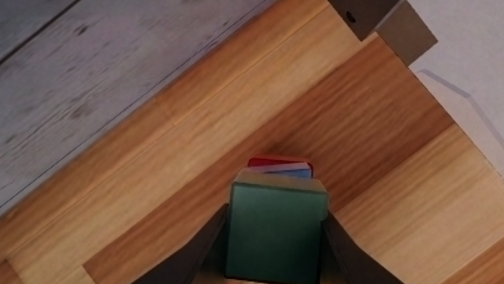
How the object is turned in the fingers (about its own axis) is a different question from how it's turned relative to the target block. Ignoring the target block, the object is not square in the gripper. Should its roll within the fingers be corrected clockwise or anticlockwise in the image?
Anticlockwise
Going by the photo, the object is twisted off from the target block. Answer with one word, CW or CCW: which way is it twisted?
CW
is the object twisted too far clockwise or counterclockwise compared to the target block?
clockwise
